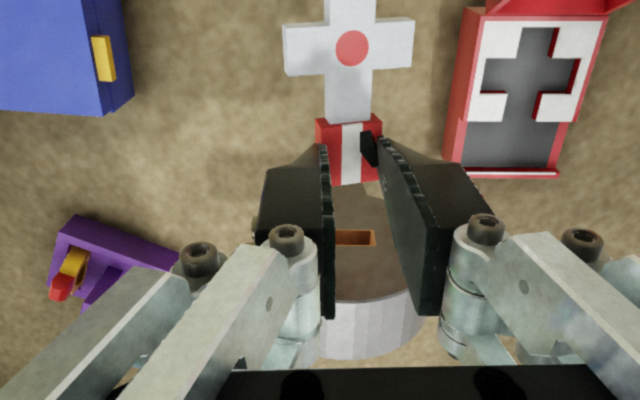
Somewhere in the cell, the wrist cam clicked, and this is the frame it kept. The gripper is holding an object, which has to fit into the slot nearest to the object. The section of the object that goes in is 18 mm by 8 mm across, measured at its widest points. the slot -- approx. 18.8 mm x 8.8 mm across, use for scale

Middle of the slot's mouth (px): (345, 237)
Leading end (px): (346, 178)
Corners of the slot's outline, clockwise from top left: (318, 230), (370, 230), (372, 245), (318, 244)
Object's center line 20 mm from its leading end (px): (348, 116)
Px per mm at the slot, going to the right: 2.8
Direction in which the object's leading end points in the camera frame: [0.01, 0.85, 0.52]
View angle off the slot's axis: 55 degrees
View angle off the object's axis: 61 degrees
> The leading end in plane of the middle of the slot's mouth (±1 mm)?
No
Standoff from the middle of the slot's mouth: 28 mm
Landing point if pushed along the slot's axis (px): (344, 250)
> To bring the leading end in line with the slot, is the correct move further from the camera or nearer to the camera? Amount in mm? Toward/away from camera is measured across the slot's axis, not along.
8 mm further
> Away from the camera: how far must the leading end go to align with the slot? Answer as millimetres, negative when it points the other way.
+8
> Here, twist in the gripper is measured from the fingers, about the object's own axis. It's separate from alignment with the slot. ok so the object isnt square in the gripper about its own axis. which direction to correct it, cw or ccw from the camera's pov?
cw
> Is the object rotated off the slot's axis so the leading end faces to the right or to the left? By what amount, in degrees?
1 degree right
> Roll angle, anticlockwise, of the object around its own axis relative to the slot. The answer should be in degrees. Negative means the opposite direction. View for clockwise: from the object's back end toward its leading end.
+15
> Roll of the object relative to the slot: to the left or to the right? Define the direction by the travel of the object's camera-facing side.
Right
